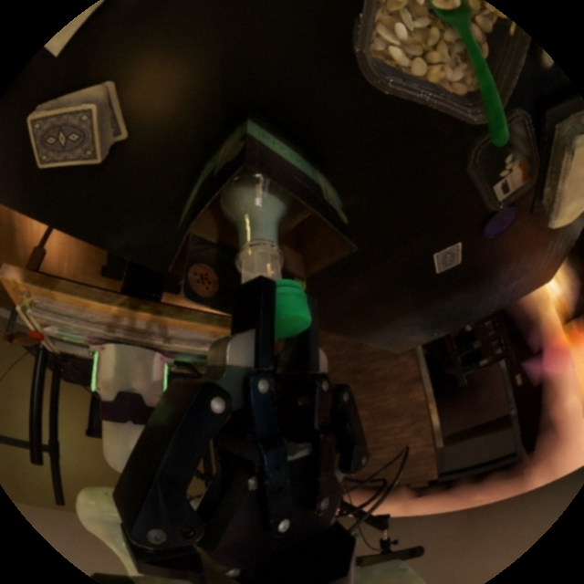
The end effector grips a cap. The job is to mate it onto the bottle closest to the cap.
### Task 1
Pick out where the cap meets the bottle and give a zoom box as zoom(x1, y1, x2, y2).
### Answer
zoom(210, 230, 340, 360)
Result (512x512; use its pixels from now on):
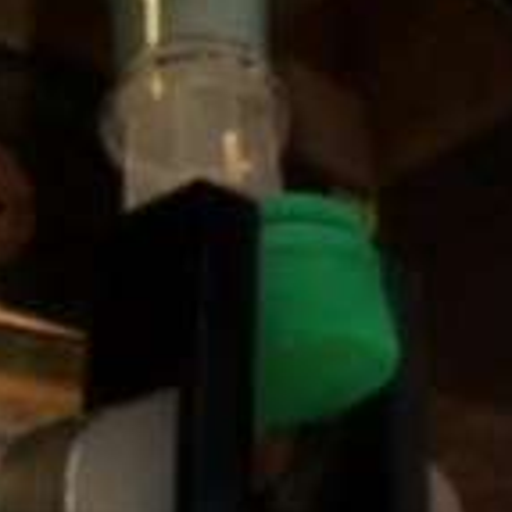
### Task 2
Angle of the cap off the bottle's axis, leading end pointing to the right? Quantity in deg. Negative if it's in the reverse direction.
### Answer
-4
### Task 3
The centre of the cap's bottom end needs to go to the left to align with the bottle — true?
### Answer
Yes
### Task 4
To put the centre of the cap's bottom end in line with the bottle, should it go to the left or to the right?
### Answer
Left
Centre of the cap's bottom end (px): (266, 253)
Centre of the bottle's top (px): (203, 224)
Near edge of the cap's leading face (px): (263, 193)
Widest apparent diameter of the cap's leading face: 202 px
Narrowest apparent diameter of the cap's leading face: 109 px
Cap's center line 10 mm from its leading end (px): (280, 324)
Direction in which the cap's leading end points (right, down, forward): [-0.19, -0.82, 0.53]
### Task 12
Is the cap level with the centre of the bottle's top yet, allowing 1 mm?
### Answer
No
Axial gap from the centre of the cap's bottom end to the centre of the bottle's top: 5.3 mm
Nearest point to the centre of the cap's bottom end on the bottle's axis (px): (206, 261)
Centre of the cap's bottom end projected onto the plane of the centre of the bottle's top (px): (262, 217)
